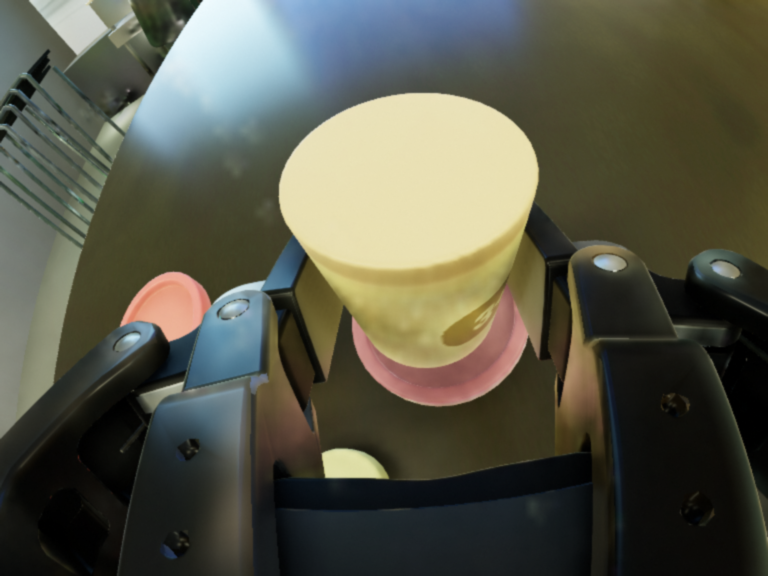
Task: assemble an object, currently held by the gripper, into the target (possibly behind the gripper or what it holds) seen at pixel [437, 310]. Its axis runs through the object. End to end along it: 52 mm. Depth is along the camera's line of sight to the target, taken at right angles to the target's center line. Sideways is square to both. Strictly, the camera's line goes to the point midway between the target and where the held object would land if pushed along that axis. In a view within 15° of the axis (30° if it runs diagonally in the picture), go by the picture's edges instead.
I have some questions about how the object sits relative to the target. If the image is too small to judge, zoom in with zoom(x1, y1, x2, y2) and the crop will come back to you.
zoom(180, 50, 570, 440)
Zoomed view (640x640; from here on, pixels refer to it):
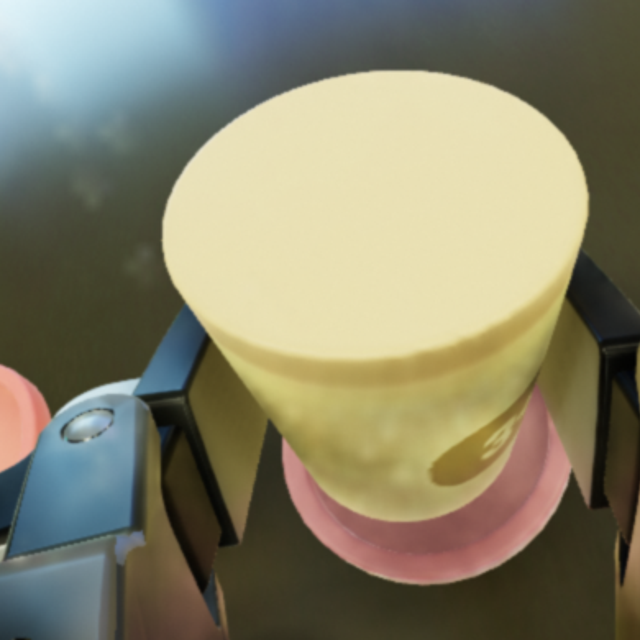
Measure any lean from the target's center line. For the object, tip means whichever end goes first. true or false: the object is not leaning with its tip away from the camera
true
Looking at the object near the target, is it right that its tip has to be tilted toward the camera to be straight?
No
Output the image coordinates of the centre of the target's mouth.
(422, 427)
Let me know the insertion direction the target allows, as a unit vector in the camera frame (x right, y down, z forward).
[0.29, 0.42, 0.86]
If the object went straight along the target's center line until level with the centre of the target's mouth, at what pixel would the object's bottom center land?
(412, 431)
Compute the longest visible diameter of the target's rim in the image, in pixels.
253
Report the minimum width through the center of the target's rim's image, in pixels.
231
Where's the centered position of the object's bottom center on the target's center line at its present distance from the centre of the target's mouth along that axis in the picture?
(417, 414)
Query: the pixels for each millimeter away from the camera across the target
5.1
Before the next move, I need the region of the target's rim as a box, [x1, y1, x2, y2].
[303, 317, 551, 554]
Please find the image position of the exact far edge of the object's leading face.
(366, 338)
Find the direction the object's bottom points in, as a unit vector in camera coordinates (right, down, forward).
[0.17, 0.52, 0.84]
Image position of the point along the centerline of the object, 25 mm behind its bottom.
(393, 331)
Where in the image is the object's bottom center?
(406, 419)
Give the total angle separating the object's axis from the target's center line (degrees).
9.4
